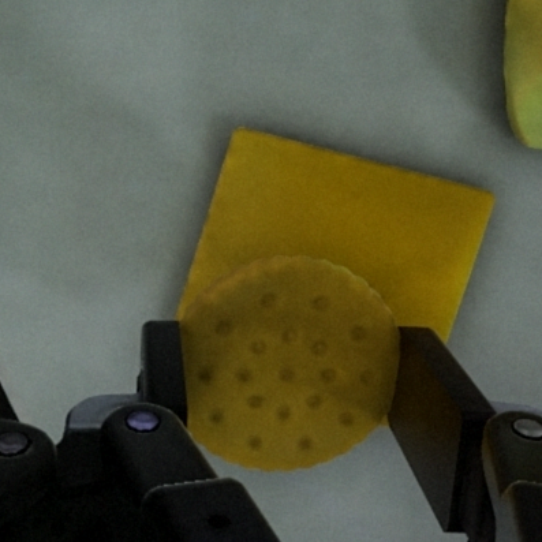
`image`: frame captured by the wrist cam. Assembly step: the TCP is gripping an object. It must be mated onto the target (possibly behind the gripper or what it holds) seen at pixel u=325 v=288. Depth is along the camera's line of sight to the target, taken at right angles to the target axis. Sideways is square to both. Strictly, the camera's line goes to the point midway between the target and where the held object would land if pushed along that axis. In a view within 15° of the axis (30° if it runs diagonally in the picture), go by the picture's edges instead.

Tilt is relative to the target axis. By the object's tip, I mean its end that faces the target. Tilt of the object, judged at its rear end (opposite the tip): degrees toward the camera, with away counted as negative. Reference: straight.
-7°
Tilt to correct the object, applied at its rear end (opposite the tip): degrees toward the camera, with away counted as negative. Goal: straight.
7°
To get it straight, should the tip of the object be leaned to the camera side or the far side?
Lean it 7° to the far side.
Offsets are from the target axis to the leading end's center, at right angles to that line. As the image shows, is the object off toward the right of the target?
No
